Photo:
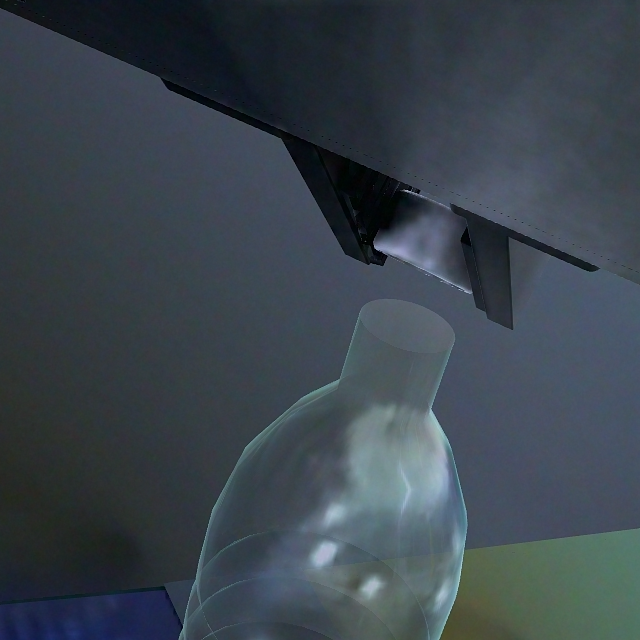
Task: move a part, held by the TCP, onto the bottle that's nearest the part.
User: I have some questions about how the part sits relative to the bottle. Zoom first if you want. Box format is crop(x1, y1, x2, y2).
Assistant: crop(280, 140, 500, 360)
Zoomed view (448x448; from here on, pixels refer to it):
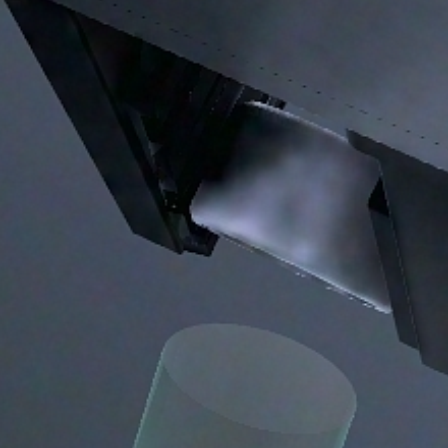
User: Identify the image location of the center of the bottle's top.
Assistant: (259,377)
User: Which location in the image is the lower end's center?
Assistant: (290,266)
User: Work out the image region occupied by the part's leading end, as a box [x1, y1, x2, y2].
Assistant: [184, 216, 396, 317]
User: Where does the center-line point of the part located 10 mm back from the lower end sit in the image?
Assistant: (330,182)
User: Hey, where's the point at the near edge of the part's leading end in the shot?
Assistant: (298,267)
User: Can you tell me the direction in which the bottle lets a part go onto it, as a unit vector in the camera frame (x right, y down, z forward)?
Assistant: [-0.24, 0.84, 0.49]
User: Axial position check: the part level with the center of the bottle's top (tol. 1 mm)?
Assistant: no
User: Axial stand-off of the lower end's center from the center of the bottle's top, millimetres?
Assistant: 13.7 mm
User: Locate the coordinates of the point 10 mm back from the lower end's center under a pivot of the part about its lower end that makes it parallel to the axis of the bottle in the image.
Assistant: (316,185)
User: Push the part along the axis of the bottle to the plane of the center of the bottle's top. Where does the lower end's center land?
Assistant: (255,373)
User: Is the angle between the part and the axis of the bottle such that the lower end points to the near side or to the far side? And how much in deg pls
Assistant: near side, 28 degrees
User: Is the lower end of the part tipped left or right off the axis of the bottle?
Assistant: left
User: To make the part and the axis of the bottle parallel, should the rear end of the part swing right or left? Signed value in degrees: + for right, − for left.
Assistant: -8
